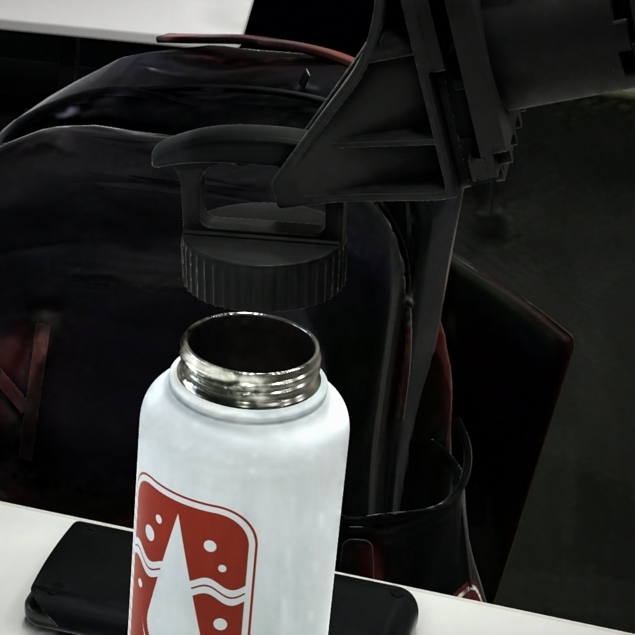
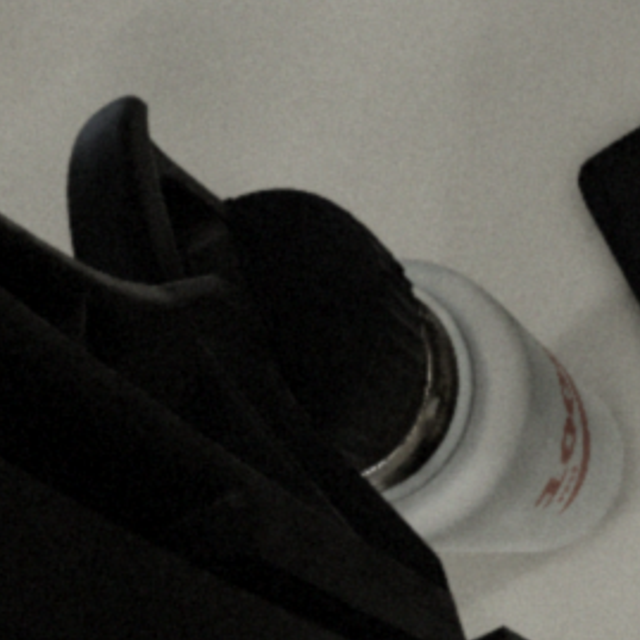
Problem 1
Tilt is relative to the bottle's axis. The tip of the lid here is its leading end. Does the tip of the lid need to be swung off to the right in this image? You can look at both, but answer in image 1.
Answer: No.
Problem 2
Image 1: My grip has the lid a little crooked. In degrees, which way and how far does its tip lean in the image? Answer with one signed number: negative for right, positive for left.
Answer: -4°
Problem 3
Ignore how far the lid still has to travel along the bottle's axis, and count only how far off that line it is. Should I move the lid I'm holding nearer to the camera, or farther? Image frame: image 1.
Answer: I should move it nearer.
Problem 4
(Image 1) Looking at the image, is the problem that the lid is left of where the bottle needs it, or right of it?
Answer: It's right of it.
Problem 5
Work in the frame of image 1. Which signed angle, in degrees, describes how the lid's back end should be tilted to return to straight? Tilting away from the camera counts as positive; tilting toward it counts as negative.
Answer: -2°
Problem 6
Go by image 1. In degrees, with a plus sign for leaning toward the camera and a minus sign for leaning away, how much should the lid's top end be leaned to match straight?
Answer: +2°
